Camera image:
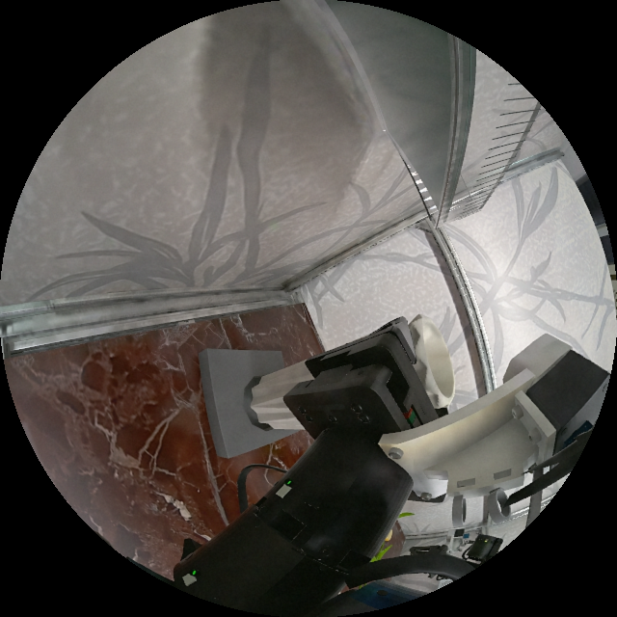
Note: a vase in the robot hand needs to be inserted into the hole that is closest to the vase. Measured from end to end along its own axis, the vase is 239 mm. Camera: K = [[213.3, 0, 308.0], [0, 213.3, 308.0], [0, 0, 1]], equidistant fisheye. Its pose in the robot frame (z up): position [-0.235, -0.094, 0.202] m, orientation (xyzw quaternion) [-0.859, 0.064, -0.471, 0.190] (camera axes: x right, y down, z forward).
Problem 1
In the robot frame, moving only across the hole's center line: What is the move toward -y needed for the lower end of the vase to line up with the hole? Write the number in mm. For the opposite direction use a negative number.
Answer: -0.5
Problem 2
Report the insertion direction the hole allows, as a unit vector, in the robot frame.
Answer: [0.00, 0.00, -1.00]
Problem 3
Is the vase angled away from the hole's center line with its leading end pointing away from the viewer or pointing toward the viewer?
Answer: Away
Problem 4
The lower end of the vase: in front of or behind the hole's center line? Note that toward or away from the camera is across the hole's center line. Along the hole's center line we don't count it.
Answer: Behind
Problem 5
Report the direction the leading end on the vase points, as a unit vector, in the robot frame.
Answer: [0.26, -0.03, -0.97]
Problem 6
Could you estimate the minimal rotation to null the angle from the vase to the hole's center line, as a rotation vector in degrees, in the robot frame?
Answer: [2, 15, 0]
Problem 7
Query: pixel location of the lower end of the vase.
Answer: (274, 401)
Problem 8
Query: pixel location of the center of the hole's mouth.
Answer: (266, 402)
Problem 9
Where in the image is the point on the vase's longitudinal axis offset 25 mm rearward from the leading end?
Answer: (283, 400)
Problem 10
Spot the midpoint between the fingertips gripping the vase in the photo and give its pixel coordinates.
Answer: (417, 356)
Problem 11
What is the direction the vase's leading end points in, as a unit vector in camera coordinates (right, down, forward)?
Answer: [-0.61, 0.42, 0.67]
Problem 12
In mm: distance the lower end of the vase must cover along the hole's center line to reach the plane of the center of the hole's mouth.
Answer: 14.4 mm
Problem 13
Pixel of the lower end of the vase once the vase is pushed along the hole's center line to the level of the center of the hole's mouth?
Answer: (268, 402)
